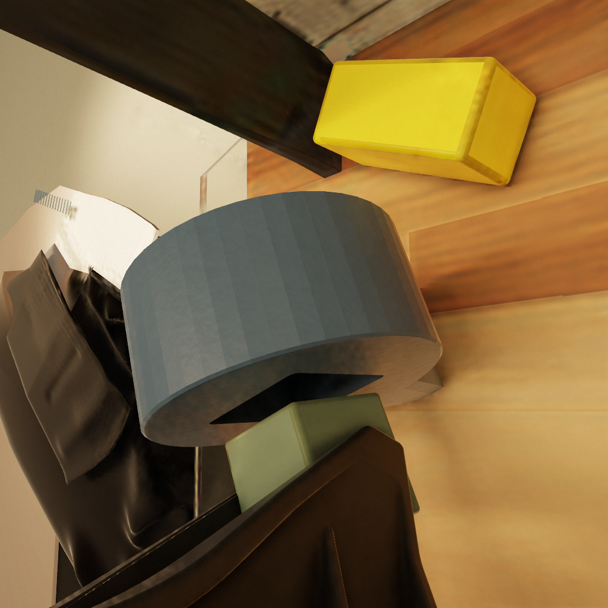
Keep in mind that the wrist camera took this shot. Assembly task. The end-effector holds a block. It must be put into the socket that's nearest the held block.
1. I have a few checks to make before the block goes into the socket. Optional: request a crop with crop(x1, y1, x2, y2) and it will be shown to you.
crop(130, 270, 440, 580)
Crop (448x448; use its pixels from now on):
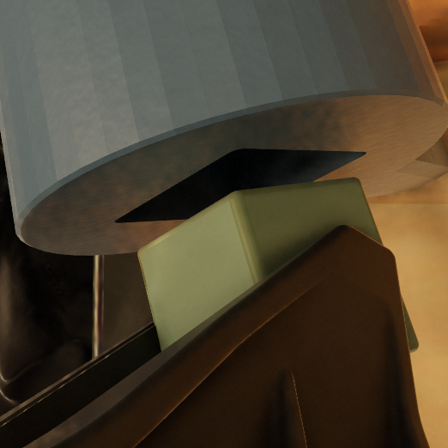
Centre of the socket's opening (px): x=241, y=187
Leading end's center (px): x=246, y=211
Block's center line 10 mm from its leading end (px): x=264, y=268
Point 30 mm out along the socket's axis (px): x=290, y=367
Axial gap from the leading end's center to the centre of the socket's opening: 3.9 mm
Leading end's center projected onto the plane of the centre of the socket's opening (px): x=241, y=190
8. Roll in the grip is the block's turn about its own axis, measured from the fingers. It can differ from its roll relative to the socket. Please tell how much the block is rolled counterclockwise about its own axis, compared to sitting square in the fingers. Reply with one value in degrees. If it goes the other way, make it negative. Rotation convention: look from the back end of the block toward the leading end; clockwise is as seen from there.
4
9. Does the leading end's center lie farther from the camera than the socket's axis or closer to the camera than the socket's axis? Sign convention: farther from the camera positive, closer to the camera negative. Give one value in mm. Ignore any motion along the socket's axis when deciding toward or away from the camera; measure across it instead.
1.8
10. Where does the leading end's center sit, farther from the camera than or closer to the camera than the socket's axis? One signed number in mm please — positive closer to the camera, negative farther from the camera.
-1.8
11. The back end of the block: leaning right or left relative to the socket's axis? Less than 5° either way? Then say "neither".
neither
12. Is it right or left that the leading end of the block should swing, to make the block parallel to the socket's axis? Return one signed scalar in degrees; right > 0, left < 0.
2
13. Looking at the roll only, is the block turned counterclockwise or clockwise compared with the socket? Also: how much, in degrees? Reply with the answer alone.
5° counterclockwise
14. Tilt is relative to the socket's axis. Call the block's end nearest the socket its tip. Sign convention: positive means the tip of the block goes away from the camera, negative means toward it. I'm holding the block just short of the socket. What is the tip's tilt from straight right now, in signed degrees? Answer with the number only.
-2
